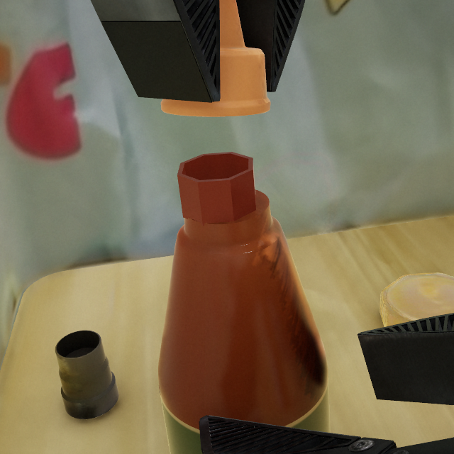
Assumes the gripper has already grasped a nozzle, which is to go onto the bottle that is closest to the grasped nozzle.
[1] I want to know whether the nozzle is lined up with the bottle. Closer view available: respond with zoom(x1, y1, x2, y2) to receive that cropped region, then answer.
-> zoom(110, 60, 290, 240)
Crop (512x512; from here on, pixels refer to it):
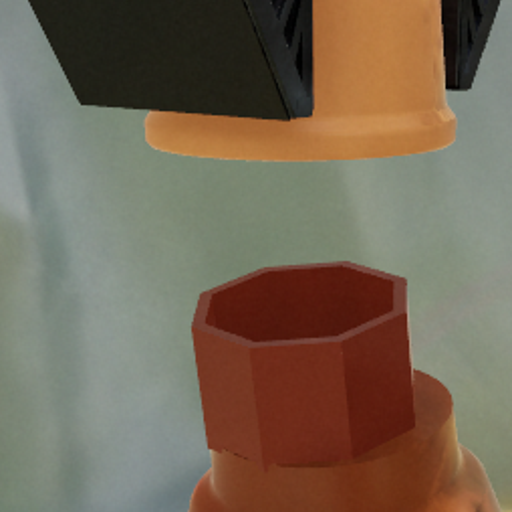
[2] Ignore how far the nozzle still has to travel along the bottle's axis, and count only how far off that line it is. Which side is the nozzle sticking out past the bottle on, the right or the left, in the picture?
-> right
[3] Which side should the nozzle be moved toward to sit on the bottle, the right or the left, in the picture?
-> left
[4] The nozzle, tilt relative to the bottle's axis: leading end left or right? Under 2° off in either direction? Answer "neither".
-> Left
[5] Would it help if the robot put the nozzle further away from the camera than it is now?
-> Yes
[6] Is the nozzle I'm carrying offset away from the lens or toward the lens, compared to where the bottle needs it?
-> It's offset toward the lens.
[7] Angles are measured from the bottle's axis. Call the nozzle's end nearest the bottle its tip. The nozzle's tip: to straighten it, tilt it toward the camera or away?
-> Away, by 10°.
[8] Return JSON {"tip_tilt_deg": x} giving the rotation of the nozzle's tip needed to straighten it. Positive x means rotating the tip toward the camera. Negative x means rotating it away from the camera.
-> {"tip_tilt_deg": -10}
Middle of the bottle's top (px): [300, 302]
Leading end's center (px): [301, 142]
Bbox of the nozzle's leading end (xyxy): [146, 125, 456, 162]
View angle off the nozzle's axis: 83°
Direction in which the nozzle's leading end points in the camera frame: [0.00, 0.96, 0.29]
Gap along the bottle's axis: 1.8 cm
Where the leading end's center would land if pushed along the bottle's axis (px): [317, 305]
